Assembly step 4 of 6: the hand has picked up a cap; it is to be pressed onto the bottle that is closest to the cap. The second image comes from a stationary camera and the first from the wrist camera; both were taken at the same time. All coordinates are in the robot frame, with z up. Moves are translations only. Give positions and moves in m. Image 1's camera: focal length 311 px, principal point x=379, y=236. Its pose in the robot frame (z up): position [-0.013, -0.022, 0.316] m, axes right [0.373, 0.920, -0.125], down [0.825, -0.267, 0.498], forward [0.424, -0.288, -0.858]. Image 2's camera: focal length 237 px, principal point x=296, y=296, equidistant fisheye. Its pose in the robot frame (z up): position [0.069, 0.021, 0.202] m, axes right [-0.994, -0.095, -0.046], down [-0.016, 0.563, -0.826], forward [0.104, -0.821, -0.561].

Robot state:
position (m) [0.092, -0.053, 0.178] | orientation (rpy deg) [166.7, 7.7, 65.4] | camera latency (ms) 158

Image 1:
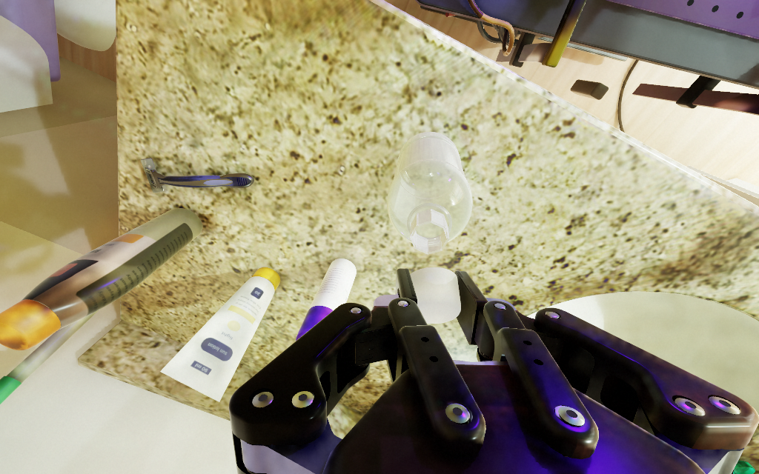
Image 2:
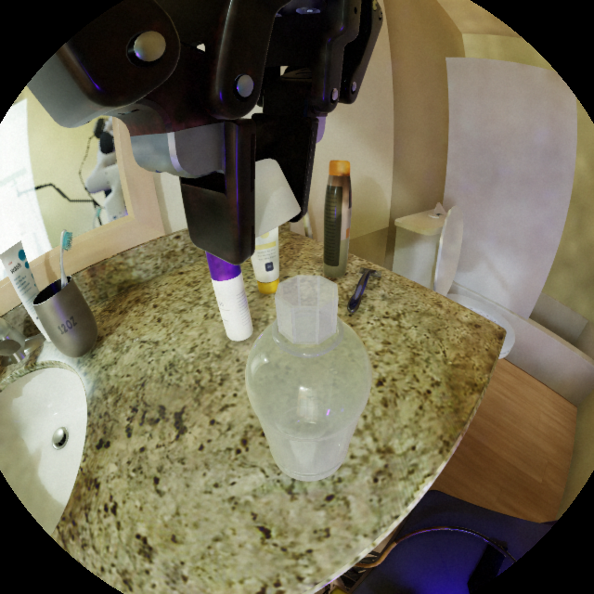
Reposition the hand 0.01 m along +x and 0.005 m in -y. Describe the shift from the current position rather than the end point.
[0.010, -0.005, 0.000]
